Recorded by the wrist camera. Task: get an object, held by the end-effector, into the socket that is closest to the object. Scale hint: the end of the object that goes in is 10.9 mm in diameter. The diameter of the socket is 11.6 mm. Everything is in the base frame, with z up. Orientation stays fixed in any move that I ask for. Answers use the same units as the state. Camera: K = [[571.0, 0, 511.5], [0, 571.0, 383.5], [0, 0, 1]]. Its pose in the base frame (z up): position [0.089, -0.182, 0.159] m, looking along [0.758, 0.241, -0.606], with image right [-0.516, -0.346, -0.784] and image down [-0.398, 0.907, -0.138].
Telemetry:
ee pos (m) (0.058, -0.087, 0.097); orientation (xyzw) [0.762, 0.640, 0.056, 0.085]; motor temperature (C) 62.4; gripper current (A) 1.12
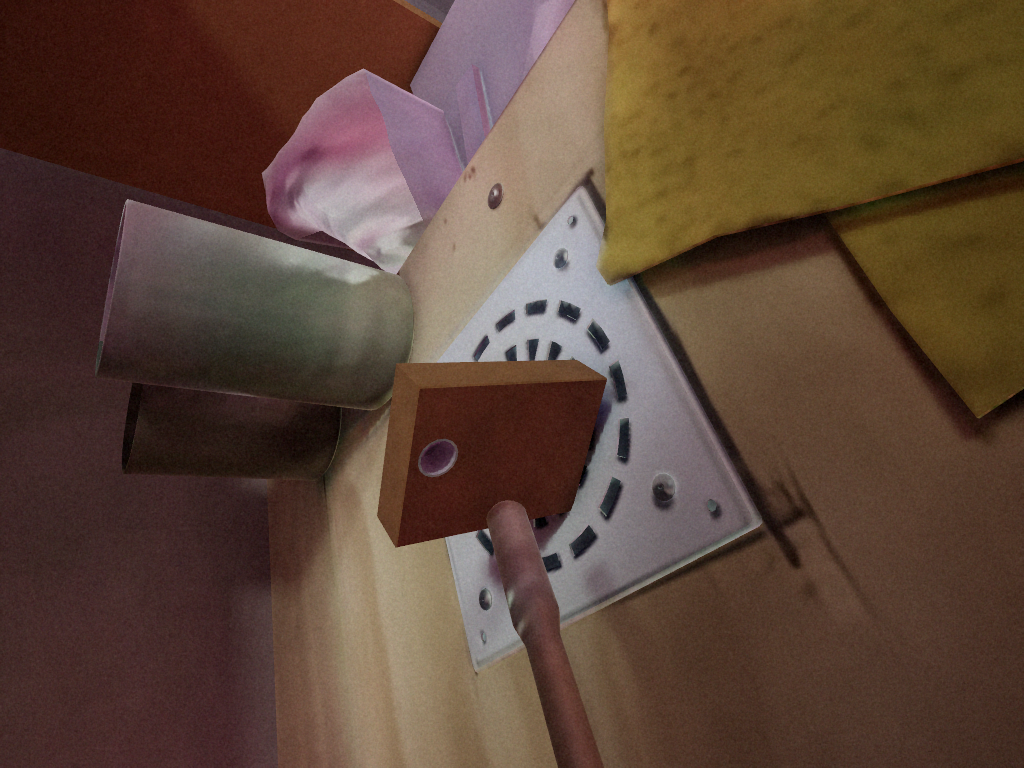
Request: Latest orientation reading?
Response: [0.762, 0.640, 0.056, 0.085]
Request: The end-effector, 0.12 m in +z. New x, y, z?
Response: (0.058, -0.087, 0.217)
